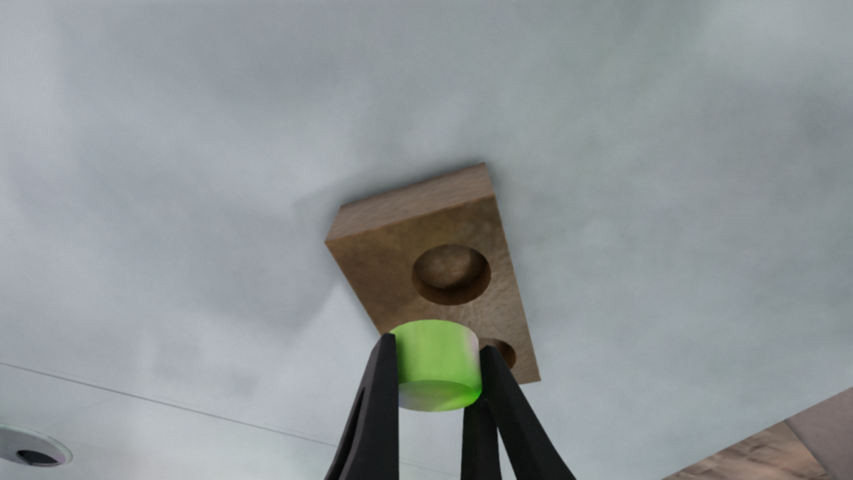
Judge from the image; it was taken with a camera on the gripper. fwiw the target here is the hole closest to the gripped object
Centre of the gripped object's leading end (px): (431, 343)
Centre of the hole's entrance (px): (450, 276)
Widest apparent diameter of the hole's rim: 81 px
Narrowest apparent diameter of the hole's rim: 62 px
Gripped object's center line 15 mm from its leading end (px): (431, 390)
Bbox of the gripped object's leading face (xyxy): [384, 319, 478, 362]
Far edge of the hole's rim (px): (451, 305)
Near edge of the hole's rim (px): (450, 243)
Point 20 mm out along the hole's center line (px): (453, 315)
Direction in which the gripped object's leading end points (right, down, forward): [0.01, -0.73, 0.68]
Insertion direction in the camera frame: [0.02, -0.56, 0.83]
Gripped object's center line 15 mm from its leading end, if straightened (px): (431, 384)
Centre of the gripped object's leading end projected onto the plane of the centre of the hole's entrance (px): (431, 285)

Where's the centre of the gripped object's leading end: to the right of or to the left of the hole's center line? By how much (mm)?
Left, 7.5 mm

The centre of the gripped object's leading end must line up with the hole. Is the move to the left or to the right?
Right

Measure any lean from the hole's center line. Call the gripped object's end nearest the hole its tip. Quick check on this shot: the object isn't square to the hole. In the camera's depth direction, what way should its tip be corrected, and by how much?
Away from the camera, 13°

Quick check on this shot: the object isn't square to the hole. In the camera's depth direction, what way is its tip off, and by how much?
Toward the camera, 13°

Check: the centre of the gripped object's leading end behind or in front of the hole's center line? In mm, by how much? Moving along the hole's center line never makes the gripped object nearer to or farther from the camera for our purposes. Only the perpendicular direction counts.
Behind, 4.3 mm
